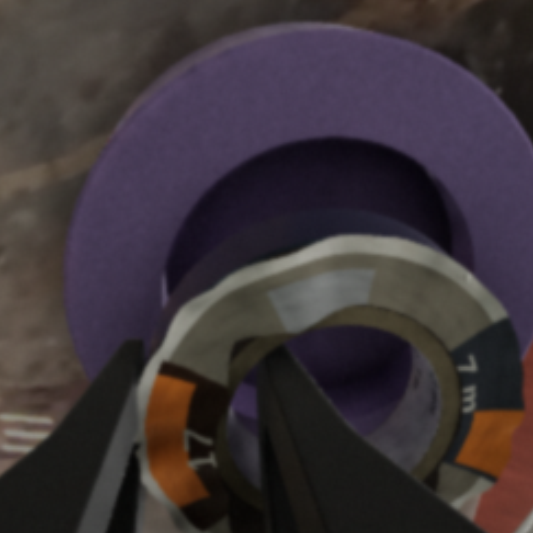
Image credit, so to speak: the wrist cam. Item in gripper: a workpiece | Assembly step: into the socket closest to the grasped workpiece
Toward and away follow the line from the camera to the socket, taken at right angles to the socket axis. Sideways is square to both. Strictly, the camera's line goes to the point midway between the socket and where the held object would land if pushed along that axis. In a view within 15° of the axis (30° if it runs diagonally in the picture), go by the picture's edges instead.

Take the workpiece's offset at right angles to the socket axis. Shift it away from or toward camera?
Toward
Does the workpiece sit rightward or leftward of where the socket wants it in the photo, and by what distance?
Leftward, 5.7 mm
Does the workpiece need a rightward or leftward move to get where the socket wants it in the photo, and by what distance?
Rightward, 5.7 mm
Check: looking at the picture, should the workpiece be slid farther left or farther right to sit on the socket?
Farther right
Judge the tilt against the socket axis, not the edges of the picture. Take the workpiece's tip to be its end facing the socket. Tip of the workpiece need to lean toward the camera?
Yes
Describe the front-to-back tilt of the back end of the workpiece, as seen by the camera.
Leaning toward the camera
